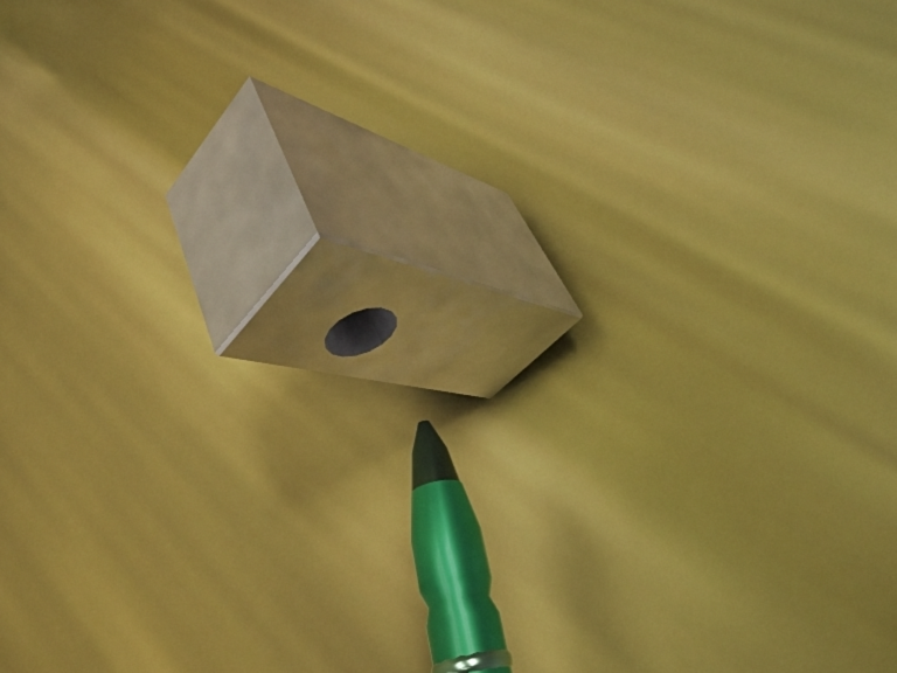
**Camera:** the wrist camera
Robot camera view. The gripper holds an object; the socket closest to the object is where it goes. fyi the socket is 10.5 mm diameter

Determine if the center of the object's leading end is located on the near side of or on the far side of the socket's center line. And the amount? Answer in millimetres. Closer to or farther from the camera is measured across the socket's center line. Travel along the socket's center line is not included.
1.9 mm to the far side
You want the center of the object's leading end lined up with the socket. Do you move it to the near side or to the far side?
Near side
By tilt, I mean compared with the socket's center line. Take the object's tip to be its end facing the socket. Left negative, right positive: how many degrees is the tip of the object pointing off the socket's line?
12°
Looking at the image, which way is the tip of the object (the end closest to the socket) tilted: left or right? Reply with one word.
right
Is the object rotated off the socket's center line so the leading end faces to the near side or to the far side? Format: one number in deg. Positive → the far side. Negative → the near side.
-4
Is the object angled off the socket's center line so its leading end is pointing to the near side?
Yes
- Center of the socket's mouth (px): (361, 332)
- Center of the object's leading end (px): (423, 422)
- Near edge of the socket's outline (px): (352, 312)
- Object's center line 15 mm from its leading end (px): (446, 536)
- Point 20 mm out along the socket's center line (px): (415, 456)
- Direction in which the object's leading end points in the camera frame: [-0.20, -0.87, 0.45]
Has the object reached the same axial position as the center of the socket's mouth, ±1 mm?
No
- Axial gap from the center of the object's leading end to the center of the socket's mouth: 15.3 mm
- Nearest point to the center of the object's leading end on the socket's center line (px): (401, 425)
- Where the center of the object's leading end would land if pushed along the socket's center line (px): (382, 332)
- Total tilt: 13°
